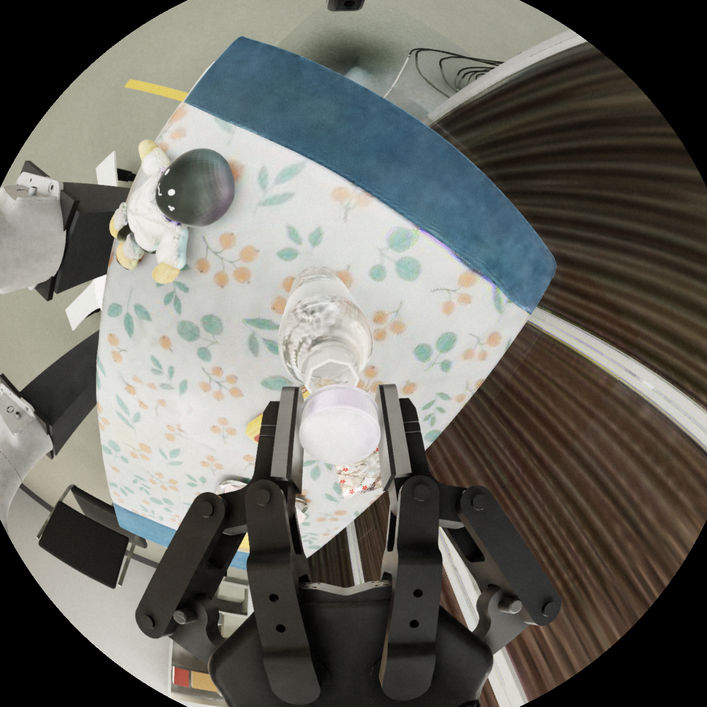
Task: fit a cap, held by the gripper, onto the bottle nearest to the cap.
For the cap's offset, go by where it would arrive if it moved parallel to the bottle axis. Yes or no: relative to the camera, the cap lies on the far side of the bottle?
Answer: Yes

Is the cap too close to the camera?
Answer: No.

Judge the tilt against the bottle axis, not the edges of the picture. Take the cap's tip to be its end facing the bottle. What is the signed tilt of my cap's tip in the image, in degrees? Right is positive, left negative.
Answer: 6°

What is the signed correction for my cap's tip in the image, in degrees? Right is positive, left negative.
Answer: -6°

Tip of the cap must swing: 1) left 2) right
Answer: 1
